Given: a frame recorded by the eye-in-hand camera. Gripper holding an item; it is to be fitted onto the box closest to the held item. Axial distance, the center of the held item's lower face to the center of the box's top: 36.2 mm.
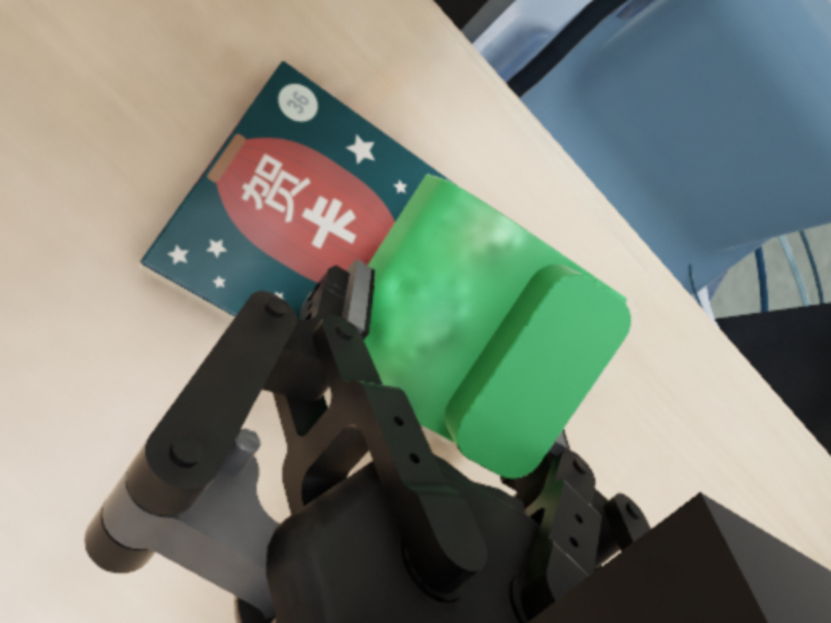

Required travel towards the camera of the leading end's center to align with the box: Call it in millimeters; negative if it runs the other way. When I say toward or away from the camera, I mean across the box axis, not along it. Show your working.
Leading end at x=451, y=301, box at x=383, y=259
Gap along the axis ≈ 36.2 mm
Pushed straight on, it lands at x=407, y=314
Its miss has a component of 1.2 px farther from the camera
Scale that way ≈ 2.31 px/mm
Offset = 1.2 / 2.31 = 0.5 mm
Answer: 0.5
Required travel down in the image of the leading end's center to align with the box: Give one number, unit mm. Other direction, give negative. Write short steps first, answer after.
Leading end at x=451, y=301, box at x=383, y=259
Gap along the axis ≈ 36.2 mm
Pushed straight on, it lands at x=407, y=314
Its miss has a component of 60.3 px down in the image
Scale that way ≈ 2.55 px/mm
Offset = 60.3 / 2.55 = 23.6 mm
Answer: -23.6
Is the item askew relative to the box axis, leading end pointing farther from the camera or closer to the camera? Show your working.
Leading end at x=451, y=301
50 mm back along its center line: x=498, y=350
If it were straight, that would be at x=539, y=274
The difference has a component of 56.1 px closer to the camera
At about 3.12 px/mm, that's 56.1 / 3.12 = 18.0 mm
Its back end leans asin(18.0 / 50) = 21° that way, so its leading end points farther from the camera
Answer: Farther
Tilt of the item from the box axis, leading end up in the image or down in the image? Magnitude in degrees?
Up, 16 degrees
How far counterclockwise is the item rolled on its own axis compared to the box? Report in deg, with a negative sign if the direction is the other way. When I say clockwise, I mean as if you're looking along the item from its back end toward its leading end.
1
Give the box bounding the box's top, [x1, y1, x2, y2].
[137, 57, 562, 457]
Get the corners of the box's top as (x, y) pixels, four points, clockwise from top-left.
x=281, y=57, x=562, y=256, x=483, y=457, x=137, y=262
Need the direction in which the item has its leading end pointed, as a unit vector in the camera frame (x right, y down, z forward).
[-0.19, -0.21, 0.96]
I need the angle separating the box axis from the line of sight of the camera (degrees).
25 degrees
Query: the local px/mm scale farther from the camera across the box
2.3
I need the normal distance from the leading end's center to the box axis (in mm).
23.6 mm
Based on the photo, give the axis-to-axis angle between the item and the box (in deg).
27 degrees
